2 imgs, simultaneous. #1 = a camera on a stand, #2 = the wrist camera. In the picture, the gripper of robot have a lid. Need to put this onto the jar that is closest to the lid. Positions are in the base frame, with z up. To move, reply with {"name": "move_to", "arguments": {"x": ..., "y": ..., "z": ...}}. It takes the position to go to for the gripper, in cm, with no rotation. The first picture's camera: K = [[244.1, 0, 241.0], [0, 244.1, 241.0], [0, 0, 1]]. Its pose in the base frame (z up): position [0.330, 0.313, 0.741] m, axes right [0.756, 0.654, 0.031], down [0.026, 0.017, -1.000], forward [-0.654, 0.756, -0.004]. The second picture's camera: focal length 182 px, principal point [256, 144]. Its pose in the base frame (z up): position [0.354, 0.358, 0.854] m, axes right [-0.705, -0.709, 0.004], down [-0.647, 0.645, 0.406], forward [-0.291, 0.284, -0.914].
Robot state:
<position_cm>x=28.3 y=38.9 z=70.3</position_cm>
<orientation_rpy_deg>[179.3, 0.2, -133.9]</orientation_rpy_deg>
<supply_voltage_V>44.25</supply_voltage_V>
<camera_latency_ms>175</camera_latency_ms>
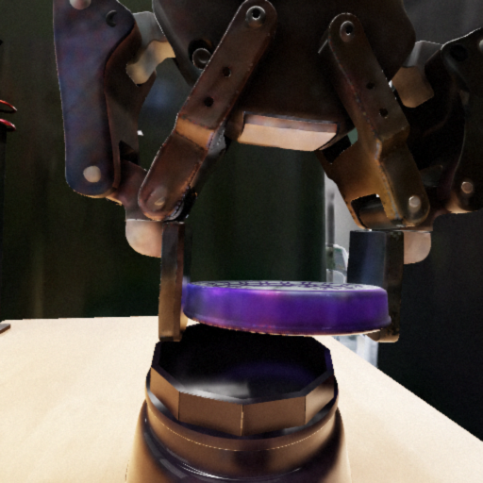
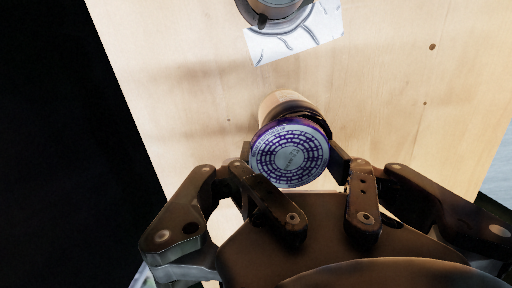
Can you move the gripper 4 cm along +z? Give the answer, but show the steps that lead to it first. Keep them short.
Now at x=28.3 y=38.9 z=70.3
Move by x=0.0 y=0.0 z=4.0
x: 28.3 + 0.0 = 28.3
y: 38.9 + 0.0 = 38.9
z: 70.3 + 4.0 = 74.3
=> {"name": "move_to", "arguments": {"x": 28.3, "y": 38.9, "z": 74.3}}
